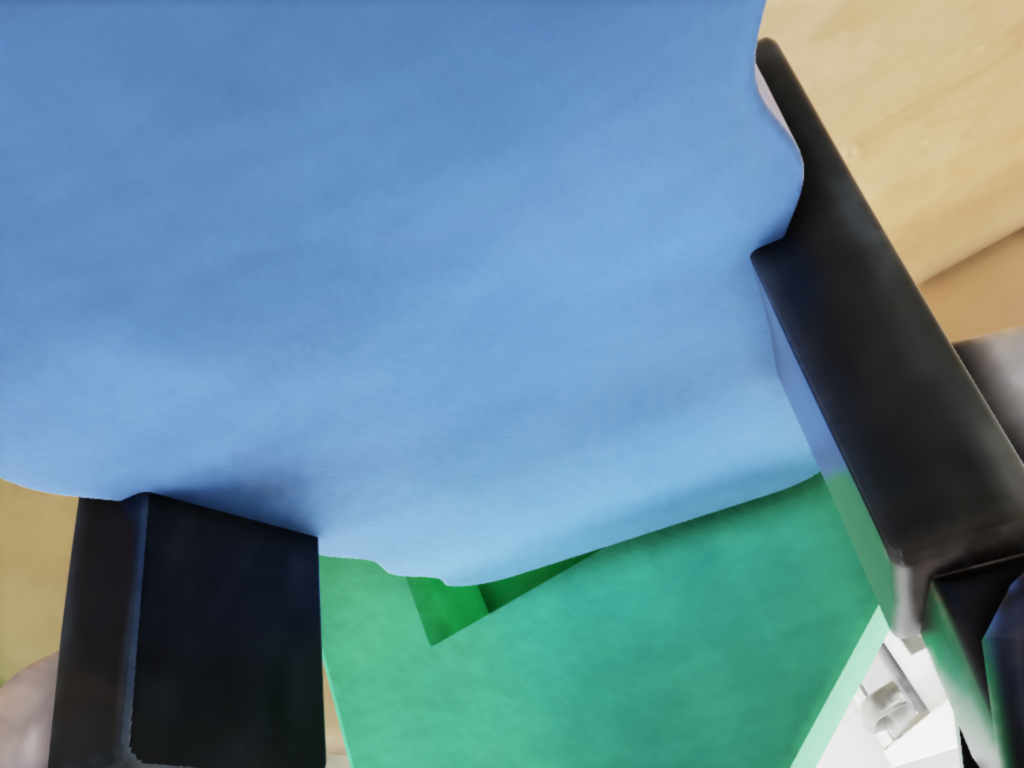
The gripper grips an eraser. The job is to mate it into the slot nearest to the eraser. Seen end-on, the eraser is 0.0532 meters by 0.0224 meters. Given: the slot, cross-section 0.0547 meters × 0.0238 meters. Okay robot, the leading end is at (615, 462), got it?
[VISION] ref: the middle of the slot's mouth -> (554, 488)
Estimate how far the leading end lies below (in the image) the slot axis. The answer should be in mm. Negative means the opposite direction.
-1.4
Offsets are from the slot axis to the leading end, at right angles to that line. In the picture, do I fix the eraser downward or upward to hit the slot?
Fix it downward in the picture.
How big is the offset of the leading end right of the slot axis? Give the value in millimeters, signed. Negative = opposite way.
10.5
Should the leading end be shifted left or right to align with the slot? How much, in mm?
10.5 mm left
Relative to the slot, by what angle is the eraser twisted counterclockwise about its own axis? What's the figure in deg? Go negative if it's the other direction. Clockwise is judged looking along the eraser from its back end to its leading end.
-12
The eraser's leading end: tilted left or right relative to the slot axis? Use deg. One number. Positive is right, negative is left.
-1
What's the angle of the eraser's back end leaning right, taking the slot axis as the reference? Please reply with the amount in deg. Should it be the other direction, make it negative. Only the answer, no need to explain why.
1
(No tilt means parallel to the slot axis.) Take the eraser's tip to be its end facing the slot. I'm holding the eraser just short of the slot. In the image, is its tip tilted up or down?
Up
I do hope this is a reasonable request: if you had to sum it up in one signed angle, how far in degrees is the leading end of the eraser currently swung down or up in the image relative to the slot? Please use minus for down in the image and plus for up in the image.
+5°
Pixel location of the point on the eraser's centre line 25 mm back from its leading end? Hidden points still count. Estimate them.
(559, 410)
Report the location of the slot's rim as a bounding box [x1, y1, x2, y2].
[382, 335, 759, 648]
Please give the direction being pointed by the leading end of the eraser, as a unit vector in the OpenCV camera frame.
[0.37, 0.33, 0.87]
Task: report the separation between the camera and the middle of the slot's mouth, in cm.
11.9 cm
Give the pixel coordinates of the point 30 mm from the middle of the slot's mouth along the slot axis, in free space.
(468, 413)
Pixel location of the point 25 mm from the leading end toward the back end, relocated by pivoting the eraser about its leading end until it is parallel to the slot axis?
(556, 393)
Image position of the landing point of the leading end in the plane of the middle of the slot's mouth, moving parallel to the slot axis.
(621, 470)
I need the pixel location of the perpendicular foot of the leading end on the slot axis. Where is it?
(546, 481)
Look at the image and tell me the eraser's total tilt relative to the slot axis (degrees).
5
